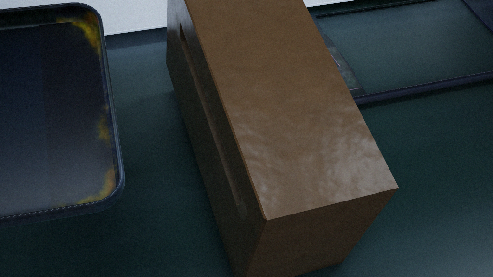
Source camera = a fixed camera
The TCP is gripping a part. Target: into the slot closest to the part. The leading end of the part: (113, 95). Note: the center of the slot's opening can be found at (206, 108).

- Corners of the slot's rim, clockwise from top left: (180, 22), (241, 197), (238, 209), (179, 37)
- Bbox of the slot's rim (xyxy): [179, 22, 241, 209]
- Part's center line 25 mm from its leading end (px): (30, 105)
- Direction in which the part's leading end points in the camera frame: [0.97, -0.15, 0.21]
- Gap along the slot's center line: 3.2 cm
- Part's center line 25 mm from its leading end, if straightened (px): (31, 109)
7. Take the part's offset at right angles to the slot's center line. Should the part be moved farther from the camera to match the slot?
Yes
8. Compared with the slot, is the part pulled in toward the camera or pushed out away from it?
Pulled in
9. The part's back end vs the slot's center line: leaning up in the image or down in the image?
Up
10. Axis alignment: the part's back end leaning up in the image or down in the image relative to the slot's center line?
Up
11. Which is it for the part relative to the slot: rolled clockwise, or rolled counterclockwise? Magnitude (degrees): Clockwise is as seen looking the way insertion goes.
Clockwise, 1°
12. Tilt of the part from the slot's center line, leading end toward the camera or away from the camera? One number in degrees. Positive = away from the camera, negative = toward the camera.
-4
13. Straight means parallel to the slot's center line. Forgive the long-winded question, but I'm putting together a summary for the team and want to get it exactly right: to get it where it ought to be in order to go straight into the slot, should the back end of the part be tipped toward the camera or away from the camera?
Toward
